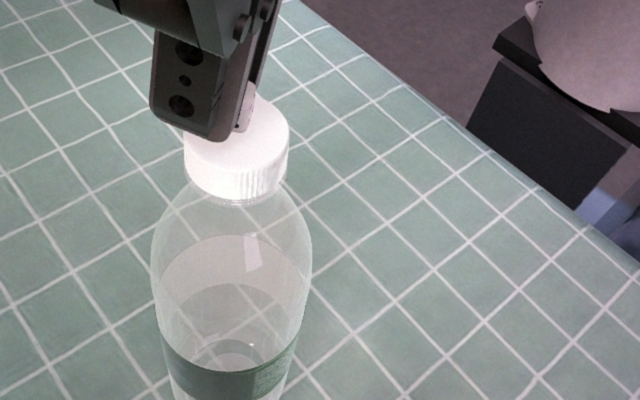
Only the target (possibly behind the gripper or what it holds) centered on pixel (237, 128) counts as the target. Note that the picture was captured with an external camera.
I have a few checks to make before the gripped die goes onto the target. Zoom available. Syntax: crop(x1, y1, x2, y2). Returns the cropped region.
crop(100, 0, 330, 230)
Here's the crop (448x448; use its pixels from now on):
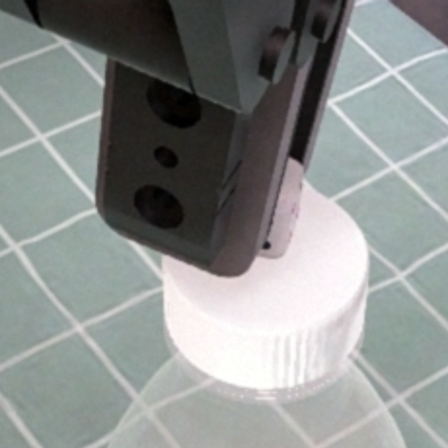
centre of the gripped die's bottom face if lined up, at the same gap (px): (268, 230)
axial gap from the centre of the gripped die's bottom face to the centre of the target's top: 4 mm
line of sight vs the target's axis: 42 degrees
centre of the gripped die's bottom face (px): (252, 233)
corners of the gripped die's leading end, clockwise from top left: (223, 200), (299, 216), (283, 267), (203, 250)
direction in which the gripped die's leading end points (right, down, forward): [-0.18, 0.65, 0.74]
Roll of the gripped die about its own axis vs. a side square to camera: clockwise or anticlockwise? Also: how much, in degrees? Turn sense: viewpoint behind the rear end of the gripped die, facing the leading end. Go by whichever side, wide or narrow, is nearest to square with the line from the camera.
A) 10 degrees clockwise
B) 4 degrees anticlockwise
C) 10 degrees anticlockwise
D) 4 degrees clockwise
A
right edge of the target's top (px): (369, 254)
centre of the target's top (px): (267, 249)
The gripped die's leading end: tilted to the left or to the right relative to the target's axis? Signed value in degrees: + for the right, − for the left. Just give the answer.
-3
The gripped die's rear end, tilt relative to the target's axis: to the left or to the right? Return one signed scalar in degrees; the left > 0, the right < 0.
-3
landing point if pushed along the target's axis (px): (252, 251)
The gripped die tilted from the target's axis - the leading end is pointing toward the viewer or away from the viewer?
toward
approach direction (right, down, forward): [-0.14, 0.57, 0.81]
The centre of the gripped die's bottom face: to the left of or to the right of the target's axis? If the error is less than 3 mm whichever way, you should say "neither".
neither
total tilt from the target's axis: 6 degrees
